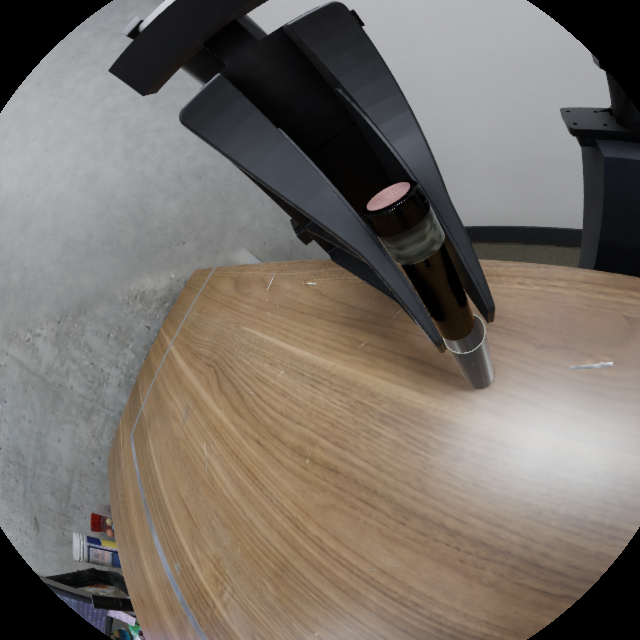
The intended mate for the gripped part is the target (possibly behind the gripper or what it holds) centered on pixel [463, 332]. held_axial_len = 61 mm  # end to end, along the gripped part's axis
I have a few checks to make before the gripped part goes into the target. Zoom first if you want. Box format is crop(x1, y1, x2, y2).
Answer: crop(350, 200, 560, 410)
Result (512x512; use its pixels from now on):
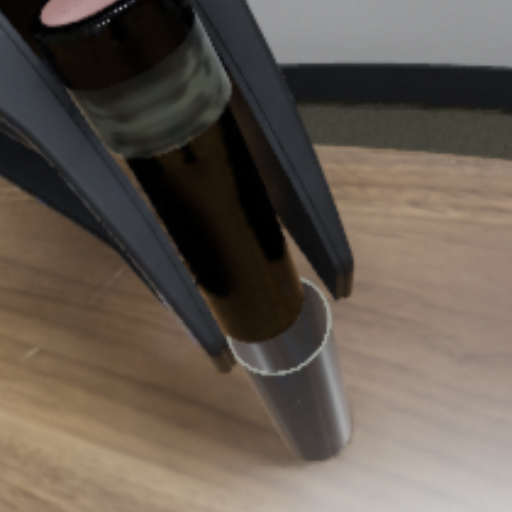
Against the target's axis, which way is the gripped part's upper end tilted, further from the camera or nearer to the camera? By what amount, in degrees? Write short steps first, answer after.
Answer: If it were straight, the gripped part would be seen about 31° from end-on
It's seen about 41° from end-on
Its upper end leans 41 - 31 = 10° further from the camera, so its leading end points nearer to the camera
So: further, 10°
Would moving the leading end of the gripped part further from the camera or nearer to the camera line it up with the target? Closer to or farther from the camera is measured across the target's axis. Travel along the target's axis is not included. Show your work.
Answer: Leading end at [260, 305], target at [277, 322]
Gap along the axis ≈ 3.8 mm
Pushed straight in, it lands at [265, 315]
Its miss has a component of 11.9 px further from the camera
Scale that way ≈ 5.07 px/mm
Offset = 11.9 / 5.07 = 2.3 mm
So: nearer
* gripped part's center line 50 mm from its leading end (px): [135, 59]
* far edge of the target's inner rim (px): [259, 282]
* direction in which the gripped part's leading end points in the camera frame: [0.61, 0.61, 0.51]
